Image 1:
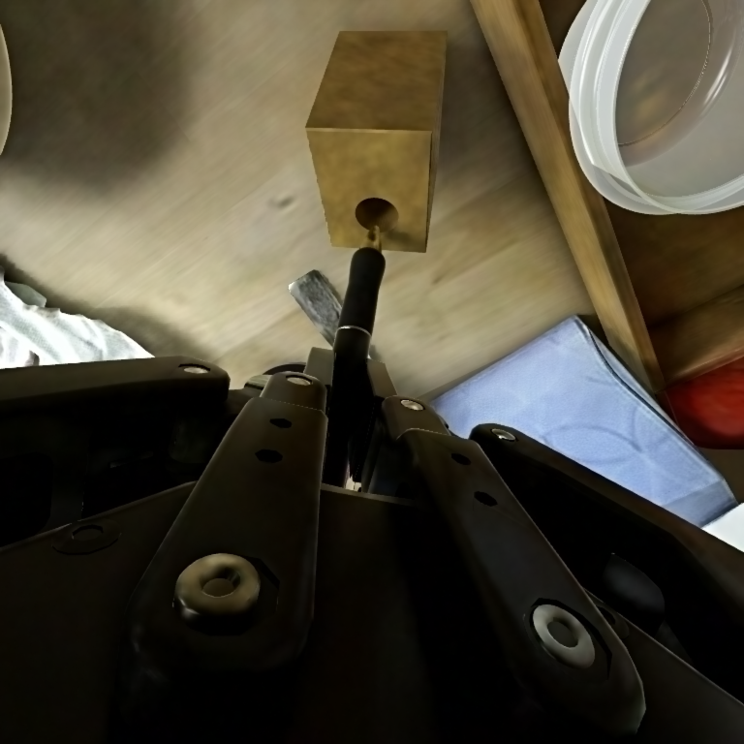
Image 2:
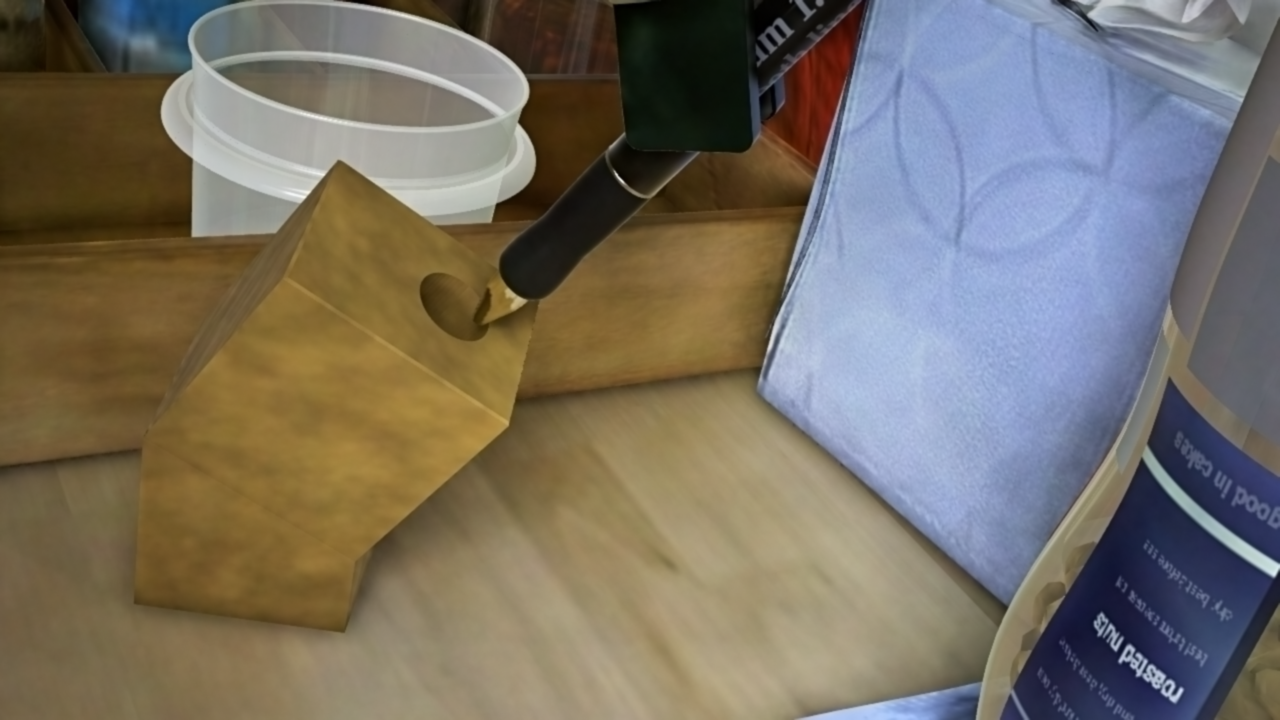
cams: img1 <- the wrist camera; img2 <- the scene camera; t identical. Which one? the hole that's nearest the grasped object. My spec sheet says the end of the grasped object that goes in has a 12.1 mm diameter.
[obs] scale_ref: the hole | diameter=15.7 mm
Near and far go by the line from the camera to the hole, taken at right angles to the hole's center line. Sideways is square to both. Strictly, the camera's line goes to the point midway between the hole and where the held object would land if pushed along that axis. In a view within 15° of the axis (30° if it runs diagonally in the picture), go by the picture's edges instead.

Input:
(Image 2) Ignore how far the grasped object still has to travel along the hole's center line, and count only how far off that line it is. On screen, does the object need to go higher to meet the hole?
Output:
Yes
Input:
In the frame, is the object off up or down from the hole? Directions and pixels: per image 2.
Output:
down
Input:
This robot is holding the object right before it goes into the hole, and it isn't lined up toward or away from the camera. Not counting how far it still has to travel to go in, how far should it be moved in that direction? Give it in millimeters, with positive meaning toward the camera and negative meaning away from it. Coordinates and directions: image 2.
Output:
+0.8 mm
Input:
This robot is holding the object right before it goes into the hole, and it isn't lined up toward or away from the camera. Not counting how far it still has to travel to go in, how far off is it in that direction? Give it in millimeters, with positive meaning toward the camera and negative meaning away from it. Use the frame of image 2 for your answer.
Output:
-0.8 mm
